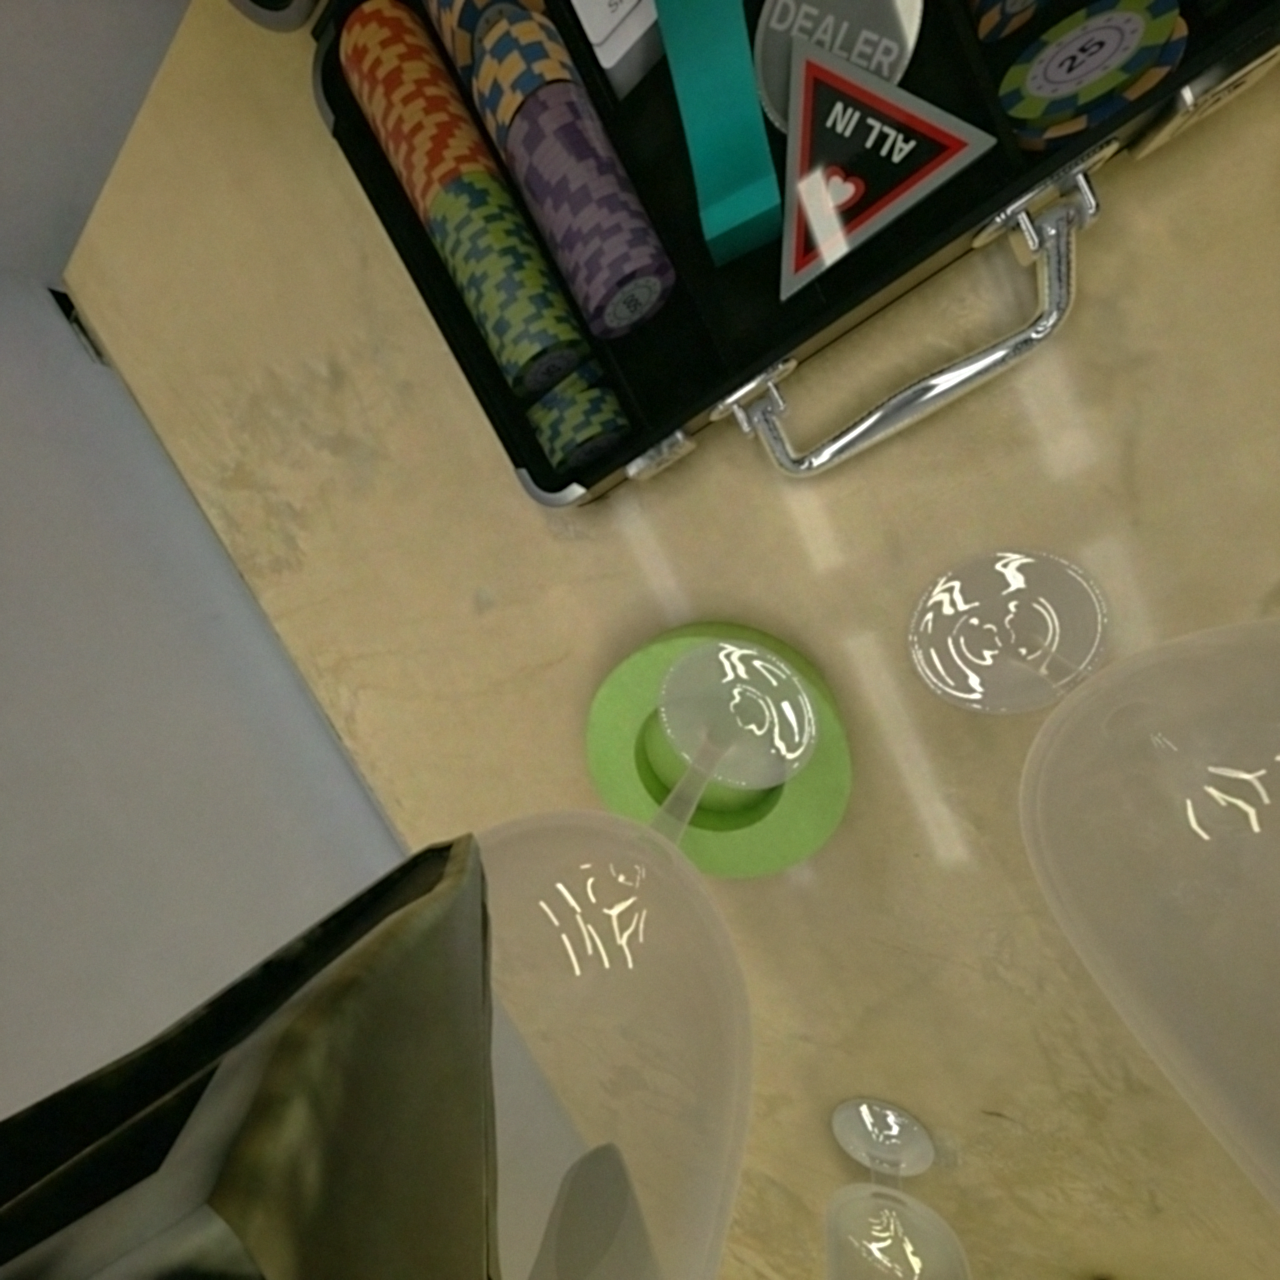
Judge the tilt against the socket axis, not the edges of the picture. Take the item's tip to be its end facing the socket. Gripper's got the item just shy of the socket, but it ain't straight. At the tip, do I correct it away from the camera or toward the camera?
Away
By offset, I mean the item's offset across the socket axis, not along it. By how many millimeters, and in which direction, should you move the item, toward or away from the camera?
33.2 mm away from the camera
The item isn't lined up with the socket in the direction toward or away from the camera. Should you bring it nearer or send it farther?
Farther
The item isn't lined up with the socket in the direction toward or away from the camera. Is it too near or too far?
Too near
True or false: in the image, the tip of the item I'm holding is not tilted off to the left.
True
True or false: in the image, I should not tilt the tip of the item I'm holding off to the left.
False
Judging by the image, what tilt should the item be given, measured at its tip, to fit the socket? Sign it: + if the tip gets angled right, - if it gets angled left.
-6°
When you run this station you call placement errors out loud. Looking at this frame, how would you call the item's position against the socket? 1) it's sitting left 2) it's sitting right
2
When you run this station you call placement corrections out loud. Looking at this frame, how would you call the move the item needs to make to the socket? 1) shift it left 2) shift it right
1
